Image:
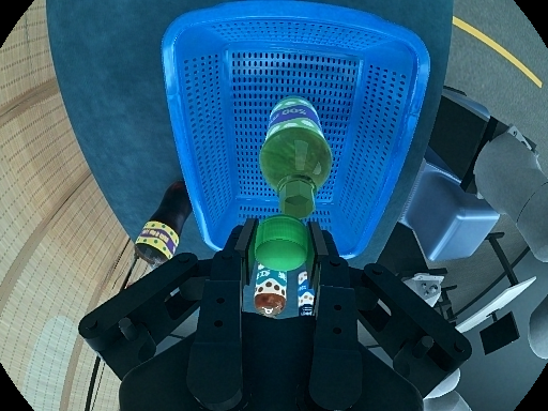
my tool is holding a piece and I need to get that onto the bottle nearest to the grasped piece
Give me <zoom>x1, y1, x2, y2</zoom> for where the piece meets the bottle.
<zoom>230, 180, 340, 290</zoom>
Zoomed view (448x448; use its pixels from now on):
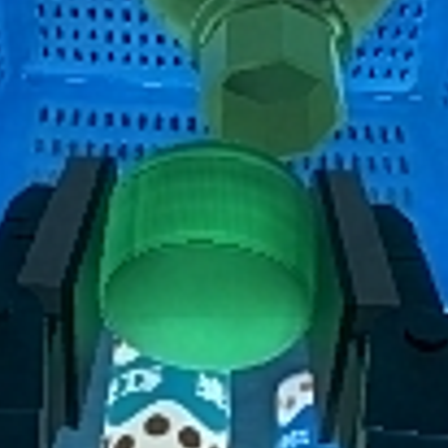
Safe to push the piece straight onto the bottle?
No. Tilt the piece's rear end 4° further from the camera, pivoting on its leading end. Shift the piece 9.3 mm to the right. Then guide it straight on.
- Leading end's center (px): (211, 217)
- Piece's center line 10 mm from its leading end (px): (208, 267)
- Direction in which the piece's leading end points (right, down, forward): [0.07, -0.62, 0.78]
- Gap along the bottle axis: 24.0 mm
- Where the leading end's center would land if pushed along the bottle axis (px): (217, 108)
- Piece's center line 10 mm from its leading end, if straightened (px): (209, 270)
